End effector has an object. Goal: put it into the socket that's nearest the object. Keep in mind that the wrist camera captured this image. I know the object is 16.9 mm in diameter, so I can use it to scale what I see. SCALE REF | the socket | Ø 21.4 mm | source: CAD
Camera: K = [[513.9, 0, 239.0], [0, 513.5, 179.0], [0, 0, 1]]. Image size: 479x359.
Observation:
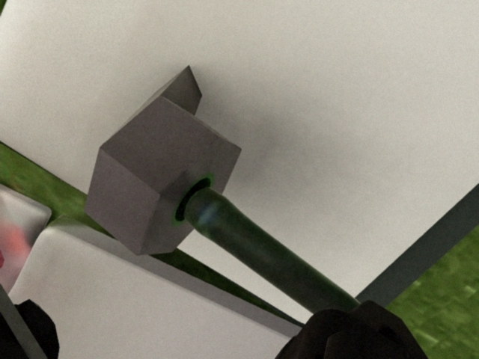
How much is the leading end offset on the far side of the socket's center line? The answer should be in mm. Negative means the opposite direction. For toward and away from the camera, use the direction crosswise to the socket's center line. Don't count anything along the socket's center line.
-7.9
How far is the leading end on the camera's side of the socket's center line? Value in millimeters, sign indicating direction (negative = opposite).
7.9
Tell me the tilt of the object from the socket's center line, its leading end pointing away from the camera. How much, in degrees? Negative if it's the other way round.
-1
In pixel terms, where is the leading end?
[193, 200]
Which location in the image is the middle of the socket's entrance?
[193, 199]
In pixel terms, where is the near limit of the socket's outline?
[185, 194]
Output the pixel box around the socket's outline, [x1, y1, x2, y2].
[175, 177, 210, 221]
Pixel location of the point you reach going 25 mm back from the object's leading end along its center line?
[243, 238]
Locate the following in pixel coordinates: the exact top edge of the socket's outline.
[209, 178]
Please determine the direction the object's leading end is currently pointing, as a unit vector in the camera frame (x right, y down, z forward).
[-0.78, -0.56, 0.27]
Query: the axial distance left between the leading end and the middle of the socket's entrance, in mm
2.8
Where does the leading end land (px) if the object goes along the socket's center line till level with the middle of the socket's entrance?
[187, 196]
